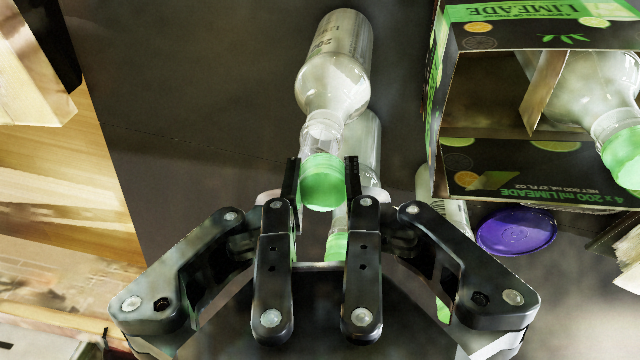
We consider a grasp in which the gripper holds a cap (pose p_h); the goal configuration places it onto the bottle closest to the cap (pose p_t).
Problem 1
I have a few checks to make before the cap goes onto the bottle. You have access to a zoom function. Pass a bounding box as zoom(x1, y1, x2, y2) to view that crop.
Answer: zoom(270, 110, 370, 210)
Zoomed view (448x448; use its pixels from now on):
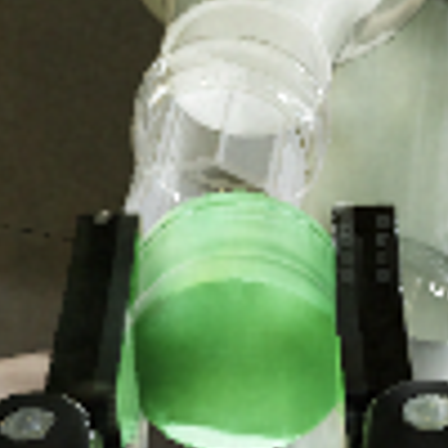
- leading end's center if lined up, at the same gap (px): (205, 242)
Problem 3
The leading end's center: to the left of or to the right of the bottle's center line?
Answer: right
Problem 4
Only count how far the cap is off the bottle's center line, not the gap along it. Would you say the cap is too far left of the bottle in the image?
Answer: No
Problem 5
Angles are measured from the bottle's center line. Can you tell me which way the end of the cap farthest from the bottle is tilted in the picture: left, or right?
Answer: Right
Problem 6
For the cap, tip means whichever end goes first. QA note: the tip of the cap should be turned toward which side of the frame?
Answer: Right
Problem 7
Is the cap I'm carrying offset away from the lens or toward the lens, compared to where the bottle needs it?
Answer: It's offset away from the lens.
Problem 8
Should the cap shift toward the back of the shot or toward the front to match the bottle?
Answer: Toward the front
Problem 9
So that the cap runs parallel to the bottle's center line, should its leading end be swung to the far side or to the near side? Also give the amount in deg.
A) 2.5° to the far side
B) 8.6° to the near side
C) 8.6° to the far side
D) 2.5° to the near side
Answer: B
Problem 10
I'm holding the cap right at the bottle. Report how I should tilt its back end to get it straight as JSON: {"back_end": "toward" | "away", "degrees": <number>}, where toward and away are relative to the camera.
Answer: {"back_end": "away", "degrees": 8.6}
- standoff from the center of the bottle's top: 3.6 mm
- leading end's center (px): (237, 279)
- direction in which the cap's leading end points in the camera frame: [0.01, -0.60, 0.80]
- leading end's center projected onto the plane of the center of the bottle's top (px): (241, 259)
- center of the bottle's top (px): (209, 222)
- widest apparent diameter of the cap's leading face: 212 px
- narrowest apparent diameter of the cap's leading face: 171 px
